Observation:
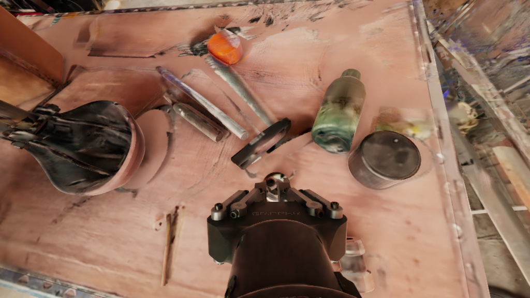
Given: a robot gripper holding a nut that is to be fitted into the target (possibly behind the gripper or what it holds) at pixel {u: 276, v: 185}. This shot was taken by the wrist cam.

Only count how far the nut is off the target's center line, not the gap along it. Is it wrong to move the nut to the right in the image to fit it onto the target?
No
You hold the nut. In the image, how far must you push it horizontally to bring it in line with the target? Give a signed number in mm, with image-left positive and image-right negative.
-6.4 mm
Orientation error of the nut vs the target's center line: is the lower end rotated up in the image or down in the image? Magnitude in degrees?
Hard to tell from this view: probably between 5° down and 37° down. A closer look or another angle would help.
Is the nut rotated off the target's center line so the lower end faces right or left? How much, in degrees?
Can't tell exactly from this view: somewhere between 31° left and 1° right. I'd look again from closer, or from another side.
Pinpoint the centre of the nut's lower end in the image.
(271, 185)
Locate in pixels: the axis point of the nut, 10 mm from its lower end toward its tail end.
(271, 181)
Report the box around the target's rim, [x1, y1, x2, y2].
[266, 176, 285, 195]
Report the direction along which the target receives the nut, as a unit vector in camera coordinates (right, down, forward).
[0.11, 0.41, 0.90]
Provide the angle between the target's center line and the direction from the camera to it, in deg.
13°
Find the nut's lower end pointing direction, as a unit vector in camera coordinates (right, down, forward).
[0.01, 0.63, 0.77]
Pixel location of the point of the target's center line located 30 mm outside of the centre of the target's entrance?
(274, 179)
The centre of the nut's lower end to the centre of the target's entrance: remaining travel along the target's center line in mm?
Hard to tell when looking along the axis: probably 0 to 16 mm. A side view would help.
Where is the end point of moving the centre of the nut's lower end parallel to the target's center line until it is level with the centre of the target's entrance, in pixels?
(271, 185)
